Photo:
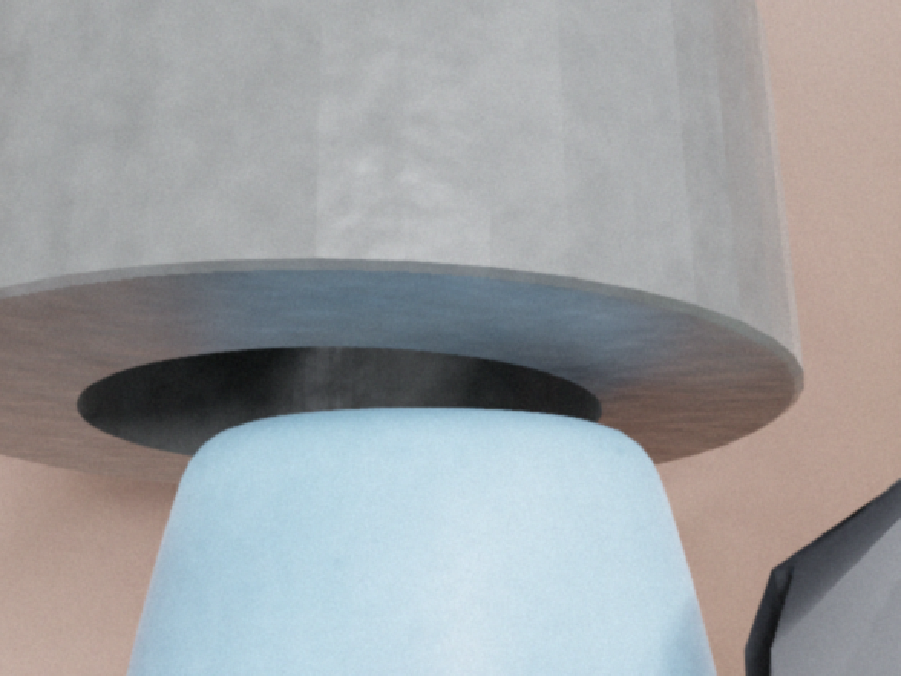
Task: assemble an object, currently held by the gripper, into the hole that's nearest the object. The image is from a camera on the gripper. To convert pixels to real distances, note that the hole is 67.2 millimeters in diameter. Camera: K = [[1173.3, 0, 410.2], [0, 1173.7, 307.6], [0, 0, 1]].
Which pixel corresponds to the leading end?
[421, 432]
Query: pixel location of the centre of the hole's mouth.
[342, 420]
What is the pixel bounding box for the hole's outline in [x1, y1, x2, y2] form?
[78, 347, 602, 468]
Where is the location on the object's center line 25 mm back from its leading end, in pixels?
[421, 651]
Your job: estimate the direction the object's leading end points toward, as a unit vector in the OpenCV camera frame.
[0.00, -0.97, 0.24]
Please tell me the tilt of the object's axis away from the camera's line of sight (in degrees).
82 degrees
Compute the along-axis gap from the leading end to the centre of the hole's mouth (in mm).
5 mm
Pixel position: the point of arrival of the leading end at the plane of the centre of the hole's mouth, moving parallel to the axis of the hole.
[420, 395]
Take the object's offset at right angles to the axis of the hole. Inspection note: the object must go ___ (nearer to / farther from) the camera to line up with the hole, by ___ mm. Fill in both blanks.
Farther from, 13 mm
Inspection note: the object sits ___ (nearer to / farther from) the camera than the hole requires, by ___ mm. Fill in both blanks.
Nearer to, 13 mm
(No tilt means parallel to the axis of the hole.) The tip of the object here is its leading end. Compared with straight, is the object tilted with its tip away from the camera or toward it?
It's tilted with its tip toward the camera.
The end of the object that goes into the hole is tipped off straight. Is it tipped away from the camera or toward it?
toward
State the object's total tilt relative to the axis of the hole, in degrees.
5 degrees
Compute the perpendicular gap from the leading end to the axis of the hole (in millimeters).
17 mm
